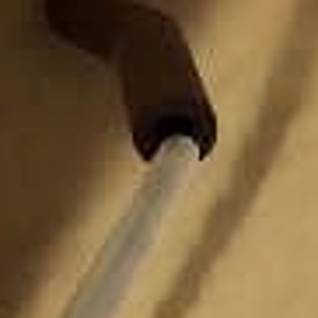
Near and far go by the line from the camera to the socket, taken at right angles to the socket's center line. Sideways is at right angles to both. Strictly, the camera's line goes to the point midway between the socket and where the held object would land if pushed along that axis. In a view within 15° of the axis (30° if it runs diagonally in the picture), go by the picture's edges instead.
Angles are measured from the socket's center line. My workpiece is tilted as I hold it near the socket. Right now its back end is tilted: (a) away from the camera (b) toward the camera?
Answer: b
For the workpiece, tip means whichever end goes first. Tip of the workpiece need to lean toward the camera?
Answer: Yes
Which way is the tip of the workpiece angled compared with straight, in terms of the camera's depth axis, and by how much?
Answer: Away from the camera, 12.5°
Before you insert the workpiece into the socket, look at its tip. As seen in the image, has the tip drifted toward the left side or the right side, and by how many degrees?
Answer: The right side, 15.6 degrees
